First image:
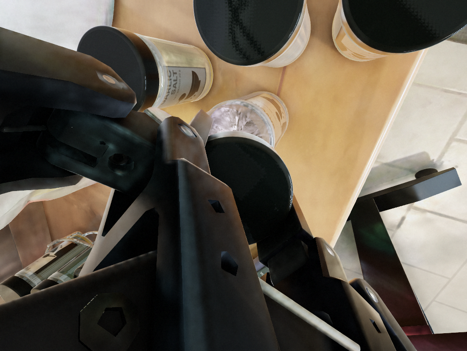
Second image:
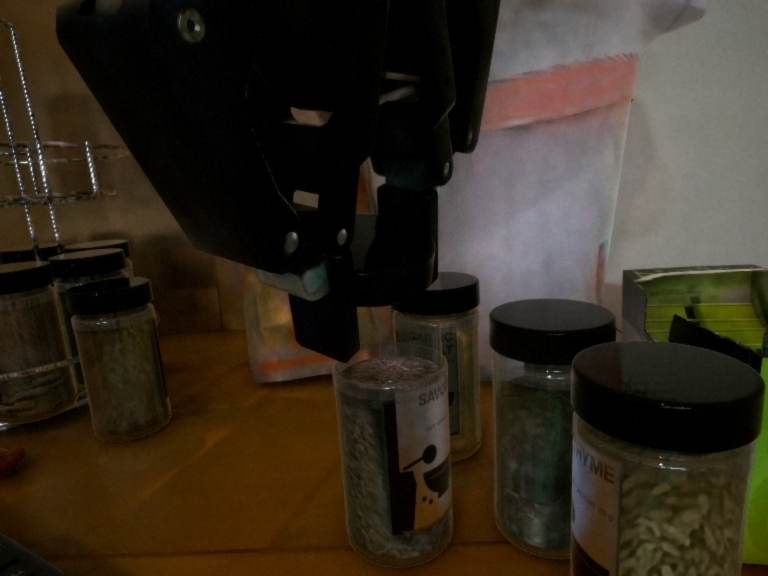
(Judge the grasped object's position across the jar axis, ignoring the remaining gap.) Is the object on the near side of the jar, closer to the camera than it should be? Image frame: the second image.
Yes
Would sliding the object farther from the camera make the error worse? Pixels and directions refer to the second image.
No
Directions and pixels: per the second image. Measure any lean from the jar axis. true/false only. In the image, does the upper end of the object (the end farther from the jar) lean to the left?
false
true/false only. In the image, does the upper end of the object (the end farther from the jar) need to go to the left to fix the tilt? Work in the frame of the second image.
true
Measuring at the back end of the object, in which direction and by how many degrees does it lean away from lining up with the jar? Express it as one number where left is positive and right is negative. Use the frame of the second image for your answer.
-6°
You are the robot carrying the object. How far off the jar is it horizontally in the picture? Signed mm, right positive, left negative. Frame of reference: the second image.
-6.3 mm
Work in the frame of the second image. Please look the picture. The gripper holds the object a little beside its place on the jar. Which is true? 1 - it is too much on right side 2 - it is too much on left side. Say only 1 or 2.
2
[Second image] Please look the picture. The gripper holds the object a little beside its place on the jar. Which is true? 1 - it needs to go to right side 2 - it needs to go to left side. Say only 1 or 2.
1
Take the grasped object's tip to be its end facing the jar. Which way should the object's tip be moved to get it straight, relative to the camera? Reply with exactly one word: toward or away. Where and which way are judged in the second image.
toward
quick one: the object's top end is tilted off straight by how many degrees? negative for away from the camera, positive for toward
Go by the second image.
+18°
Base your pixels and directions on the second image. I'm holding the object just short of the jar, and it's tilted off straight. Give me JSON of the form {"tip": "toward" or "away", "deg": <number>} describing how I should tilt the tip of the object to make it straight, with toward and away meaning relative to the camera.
{"tip": "toward", "deg": 18}
